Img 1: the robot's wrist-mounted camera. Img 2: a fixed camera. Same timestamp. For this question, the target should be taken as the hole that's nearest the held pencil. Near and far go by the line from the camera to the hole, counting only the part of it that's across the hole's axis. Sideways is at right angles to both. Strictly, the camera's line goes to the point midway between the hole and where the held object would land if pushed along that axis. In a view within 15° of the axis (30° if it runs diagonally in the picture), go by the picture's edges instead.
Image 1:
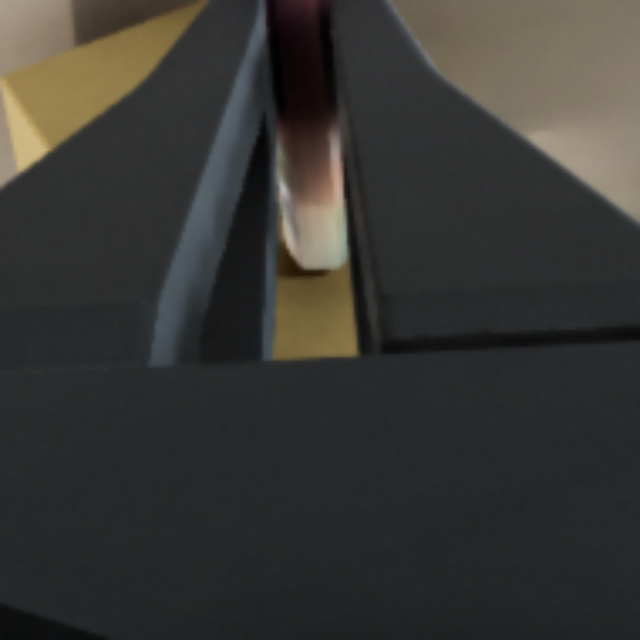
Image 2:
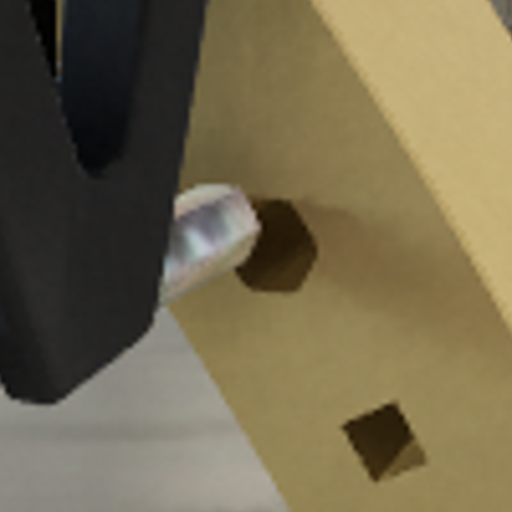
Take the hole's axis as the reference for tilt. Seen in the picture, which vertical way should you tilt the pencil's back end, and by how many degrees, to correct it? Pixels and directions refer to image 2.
Down, 6°

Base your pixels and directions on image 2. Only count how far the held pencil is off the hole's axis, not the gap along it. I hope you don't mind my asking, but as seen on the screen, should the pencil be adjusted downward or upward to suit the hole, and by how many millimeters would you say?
Downward, 3.8 mm
